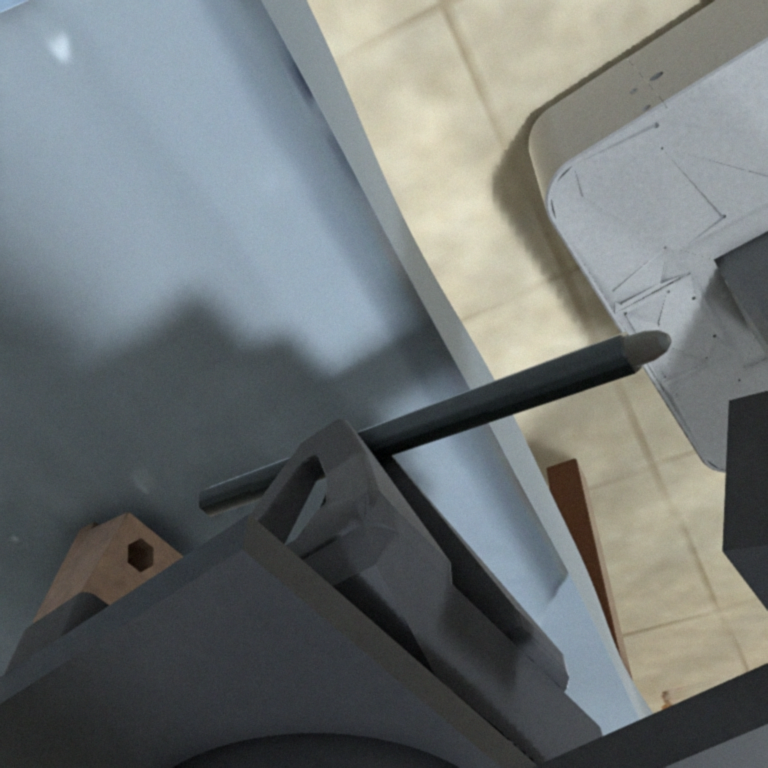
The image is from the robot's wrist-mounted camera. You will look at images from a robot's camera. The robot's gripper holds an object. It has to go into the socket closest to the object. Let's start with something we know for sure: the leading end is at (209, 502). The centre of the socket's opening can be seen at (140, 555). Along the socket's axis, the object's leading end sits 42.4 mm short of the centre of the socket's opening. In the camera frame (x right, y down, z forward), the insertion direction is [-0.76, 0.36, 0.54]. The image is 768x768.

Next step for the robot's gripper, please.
Tilt the object's tail end 3 degrees up in the image and 4 degrees farther from the camera, pivoting on its leading end. Move the object 7 mm down in the image and 3 mm farther from the camera. Then push it straight in.
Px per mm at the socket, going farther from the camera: 2.6
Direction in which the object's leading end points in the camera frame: [-0.74, 0.30, 0.61]
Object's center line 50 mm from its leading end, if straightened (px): (332, 448)
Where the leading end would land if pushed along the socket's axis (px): (124, 539)
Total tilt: 5 degrees
